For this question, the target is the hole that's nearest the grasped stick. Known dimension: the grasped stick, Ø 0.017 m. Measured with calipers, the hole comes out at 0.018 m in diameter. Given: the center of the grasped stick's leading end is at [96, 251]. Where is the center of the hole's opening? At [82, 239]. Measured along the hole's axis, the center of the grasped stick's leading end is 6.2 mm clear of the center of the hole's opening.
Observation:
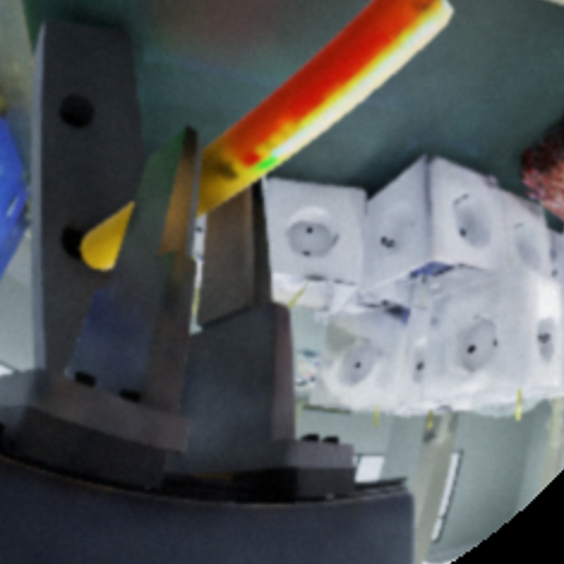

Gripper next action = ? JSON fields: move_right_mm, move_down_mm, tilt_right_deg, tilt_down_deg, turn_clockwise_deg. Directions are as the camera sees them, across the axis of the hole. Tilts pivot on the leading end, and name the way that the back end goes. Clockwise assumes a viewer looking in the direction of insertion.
{"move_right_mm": -4.7, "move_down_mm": -6.2, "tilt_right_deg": -16, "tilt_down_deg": 11, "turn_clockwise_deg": 0}
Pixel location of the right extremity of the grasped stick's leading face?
[113, 255]
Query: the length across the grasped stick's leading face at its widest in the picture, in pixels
39 px
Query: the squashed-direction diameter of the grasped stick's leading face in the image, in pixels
30 px
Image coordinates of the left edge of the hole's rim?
[60, 237]
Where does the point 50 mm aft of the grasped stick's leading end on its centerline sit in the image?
[178, 200]
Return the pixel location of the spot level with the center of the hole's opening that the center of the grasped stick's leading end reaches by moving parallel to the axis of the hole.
[92, 254]
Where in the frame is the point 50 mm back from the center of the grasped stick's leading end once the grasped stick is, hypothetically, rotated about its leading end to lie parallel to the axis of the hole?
[143, 223]
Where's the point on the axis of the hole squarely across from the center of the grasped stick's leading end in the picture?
[86, 236]
